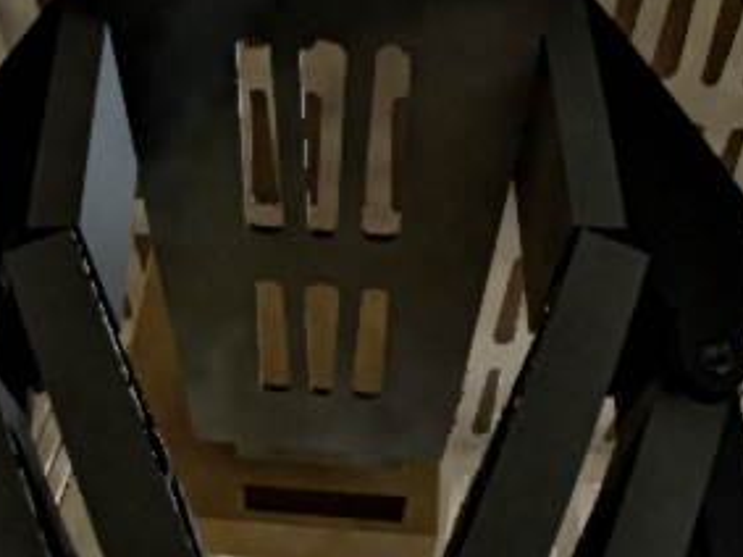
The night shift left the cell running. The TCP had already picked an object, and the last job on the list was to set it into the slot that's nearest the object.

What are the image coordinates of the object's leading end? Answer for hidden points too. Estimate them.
(322, 452)
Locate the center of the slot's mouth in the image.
(323, 503)
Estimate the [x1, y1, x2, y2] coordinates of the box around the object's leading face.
[237, 434, 407, 471]
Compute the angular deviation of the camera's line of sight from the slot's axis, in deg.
27°
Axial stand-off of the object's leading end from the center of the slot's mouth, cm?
1.57 cm
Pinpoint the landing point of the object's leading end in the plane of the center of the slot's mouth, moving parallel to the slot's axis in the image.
(321, 485)
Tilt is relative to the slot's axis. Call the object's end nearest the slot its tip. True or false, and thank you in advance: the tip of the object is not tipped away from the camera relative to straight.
False
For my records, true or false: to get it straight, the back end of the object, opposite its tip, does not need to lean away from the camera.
False
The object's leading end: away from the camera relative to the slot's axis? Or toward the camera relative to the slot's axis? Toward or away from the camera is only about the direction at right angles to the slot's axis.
Away
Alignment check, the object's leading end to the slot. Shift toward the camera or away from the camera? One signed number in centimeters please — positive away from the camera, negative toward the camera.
-0.50
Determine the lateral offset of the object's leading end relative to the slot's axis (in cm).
0.50 cm
